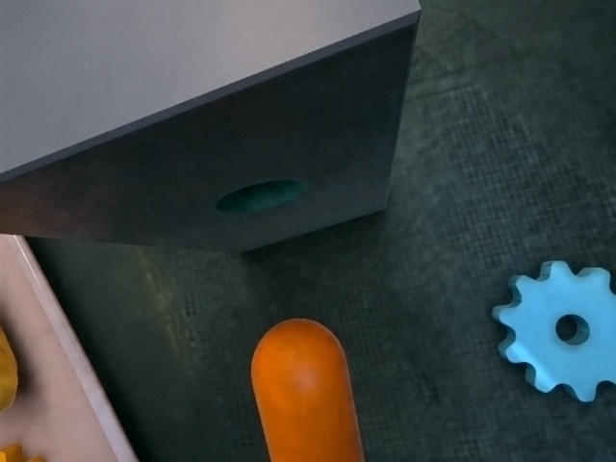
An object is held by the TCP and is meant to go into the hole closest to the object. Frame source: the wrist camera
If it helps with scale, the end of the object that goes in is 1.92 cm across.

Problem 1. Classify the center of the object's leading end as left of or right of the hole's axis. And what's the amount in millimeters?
1 mm left
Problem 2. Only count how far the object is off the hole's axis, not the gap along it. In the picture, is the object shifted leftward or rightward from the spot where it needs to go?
It's shifted leftward.
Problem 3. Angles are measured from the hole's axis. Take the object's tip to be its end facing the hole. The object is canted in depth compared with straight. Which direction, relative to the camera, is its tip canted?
Toward the camera
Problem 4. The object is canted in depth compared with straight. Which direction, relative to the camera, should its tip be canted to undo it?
Away from the camera
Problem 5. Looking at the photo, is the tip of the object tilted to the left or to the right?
To the right.
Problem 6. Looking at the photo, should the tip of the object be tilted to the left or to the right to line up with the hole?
To the left.
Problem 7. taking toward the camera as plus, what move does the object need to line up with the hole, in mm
-16 mm
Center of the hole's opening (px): (260, 197)
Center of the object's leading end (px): (290, 323)
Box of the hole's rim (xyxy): [215, 180, 303, 212]
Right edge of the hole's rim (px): (304, 186)
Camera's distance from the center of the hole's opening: 8.8 cm
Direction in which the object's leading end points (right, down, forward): [-0.18, -0.96, -0.20]
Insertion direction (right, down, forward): [-0.27, -0.95, 0.15]
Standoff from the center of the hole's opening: 30 mm
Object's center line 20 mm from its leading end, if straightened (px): (318, 431)
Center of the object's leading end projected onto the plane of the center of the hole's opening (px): (251, 178)
